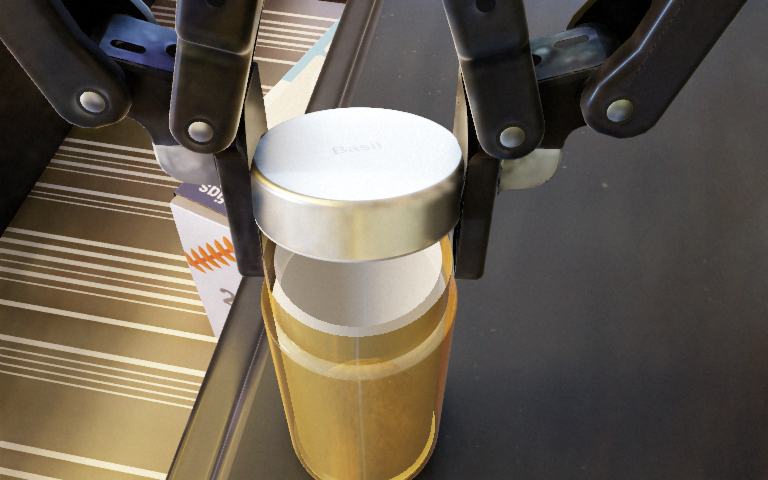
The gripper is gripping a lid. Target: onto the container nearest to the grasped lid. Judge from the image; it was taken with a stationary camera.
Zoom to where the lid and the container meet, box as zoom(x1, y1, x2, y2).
zoom(170, 50, 570, 450)
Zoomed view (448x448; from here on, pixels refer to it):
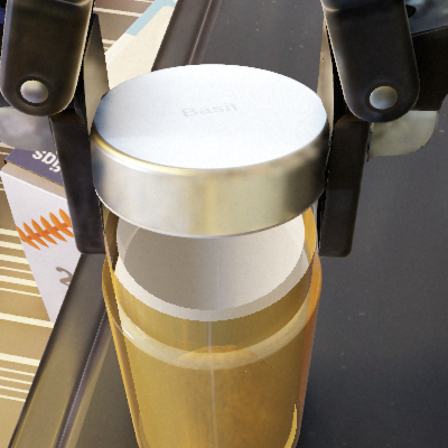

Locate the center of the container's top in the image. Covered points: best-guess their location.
[212, 264]

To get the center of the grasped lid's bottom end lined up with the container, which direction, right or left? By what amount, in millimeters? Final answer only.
0 mm

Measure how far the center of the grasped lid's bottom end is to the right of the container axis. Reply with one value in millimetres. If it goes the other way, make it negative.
0

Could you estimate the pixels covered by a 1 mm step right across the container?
5.1

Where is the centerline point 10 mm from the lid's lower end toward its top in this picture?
[209, 126]

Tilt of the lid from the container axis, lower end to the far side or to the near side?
Near side

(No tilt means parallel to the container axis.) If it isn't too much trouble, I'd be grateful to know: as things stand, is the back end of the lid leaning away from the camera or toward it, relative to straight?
Away

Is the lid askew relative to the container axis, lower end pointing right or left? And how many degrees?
1° left

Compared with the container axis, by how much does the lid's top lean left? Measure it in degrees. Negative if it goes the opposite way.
-1

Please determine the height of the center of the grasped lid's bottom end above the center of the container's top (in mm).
14

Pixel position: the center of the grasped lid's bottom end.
[210, 172]

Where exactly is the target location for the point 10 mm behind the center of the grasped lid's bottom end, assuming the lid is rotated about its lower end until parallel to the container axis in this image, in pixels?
[209, 136]

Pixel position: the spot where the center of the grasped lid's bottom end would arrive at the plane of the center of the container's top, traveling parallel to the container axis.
[212, 218]

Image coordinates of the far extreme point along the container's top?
[208, 182]

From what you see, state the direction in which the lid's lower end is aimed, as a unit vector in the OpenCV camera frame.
[0.00, 0.84, 0.55]

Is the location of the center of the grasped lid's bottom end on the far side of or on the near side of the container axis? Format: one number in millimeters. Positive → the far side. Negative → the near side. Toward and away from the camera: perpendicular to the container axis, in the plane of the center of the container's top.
11

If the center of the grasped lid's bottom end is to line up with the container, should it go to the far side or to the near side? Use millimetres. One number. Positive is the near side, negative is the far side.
11

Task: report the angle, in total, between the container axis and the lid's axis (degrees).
19
